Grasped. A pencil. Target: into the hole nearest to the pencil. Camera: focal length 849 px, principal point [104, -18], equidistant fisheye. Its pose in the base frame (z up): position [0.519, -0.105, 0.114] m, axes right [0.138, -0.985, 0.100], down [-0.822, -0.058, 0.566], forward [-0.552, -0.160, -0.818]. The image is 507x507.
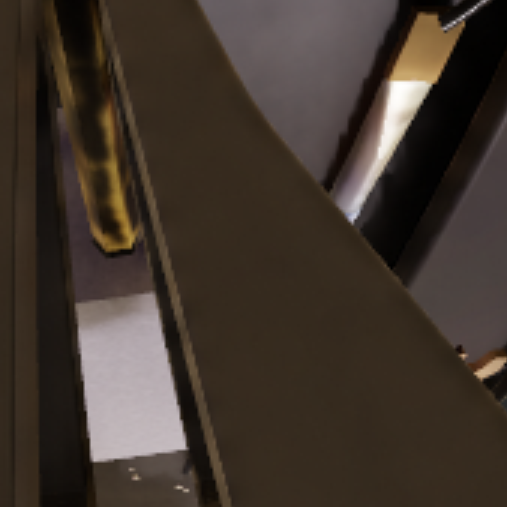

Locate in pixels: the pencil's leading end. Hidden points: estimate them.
[116, 232]
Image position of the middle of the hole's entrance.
[117, 238]
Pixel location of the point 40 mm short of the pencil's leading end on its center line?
[82, 54]
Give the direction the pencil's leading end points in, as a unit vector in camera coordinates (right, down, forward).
[0.11, 0.74, 0.67]
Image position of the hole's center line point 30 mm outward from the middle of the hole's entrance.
[91, 100]
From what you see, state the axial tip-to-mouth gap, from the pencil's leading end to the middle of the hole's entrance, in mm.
3.6 mm
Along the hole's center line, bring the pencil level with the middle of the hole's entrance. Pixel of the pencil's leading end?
[118, 246]
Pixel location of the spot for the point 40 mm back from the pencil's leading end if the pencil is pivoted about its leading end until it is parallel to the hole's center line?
[77, 27]
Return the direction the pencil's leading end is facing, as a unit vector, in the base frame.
[-0.96, -0.26, -0.12]
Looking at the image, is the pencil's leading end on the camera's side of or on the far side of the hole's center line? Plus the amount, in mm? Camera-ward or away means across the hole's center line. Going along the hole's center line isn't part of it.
camera's side, 1.6 mm
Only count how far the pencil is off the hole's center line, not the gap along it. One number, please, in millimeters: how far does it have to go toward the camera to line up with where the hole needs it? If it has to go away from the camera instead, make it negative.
-1.6 mm
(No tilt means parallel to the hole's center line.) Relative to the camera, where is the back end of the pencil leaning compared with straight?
Toward the camera
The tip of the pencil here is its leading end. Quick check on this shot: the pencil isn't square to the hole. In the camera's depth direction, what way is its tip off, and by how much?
Away from the camera, 7°
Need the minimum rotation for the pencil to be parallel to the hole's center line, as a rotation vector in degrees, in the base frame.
[-2, 7, 0]
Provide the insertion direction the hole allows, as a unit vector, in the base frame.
[-0.97, -0.26, 0.00]
